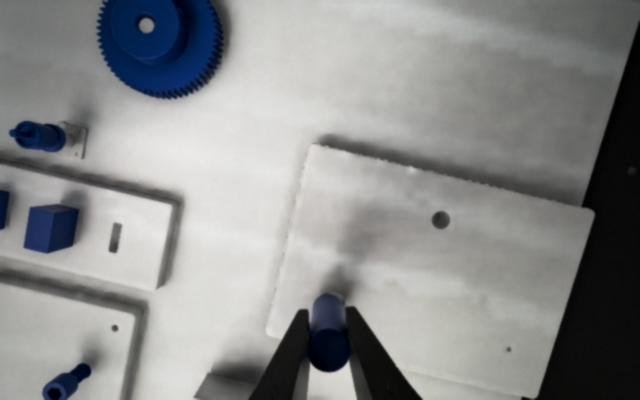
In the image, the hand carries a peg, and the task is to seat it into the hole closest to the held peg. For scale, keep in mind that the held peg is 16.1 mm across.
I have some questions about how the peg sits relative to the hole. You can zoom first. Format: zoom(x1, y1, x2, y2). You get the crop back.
zoom(260, 240, 400, 380)
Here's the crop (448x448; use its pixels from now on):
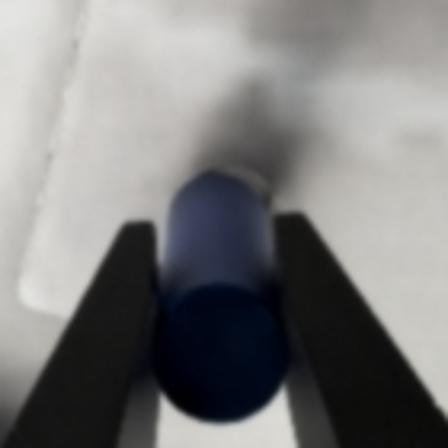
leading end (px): [216, 221]
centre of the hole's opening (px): [229, 216]
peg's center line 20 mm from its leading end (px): [217, 265]
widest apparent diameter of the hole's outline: 102 px
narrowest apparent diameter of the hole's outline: 98 px
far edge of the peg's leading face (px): [217, 271]
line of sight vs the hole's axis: 23 degrees
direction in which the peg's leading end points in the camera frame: [0.02, 0.03, 1.00]
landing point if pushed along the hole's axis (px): [216, 215]

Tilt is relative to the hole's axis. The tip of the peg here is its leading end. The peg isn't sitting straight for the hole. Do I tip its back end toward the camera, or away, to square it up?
Away

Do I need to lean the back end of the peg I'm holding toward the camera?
No.
